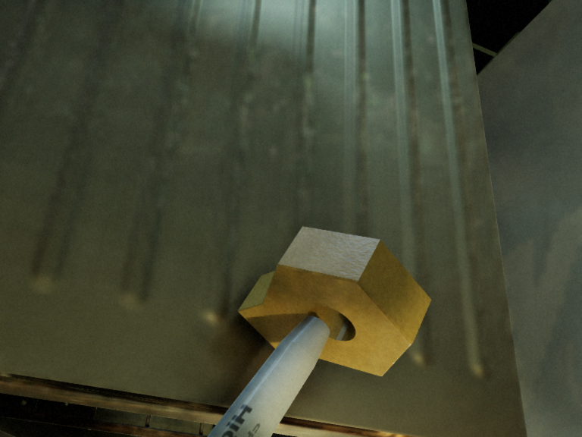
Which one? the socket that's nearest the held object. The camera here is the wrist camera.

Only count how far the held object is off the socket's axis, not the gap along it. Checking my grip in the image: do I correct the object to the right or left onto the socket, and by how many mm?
Right, 3 mm
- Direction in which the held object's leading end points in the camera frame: [0.53, -0.62, 0.58]
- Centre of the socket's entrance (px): (331, 323)
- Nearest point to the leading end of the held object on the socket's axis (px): (329, 327)
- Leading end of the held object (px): (317, 325)
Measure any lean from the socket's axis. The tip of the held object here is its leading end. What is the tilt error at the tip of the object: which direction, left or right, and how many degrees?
Right, 5°
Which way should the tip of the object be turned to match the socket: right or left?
Left
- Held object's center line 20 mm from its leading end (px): (282, 375)
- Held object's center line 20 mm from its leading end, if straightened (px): (287, 378)
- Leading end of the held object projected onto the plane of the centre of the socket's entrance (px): (319, 322)
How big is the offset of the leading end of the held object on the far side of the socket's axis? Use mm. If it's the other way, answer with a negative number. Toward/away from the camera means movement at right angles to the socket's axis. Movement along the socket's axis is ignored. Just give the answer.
3
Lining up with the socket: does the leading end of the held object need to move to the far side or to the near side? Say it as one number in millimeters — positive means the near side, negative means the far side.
3
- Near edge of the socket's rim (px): (338, 311)
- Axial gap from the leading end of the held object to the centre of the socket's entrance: 1 mm
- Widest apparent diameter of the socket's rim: 53 px
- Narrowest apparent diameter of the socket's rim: 27 px
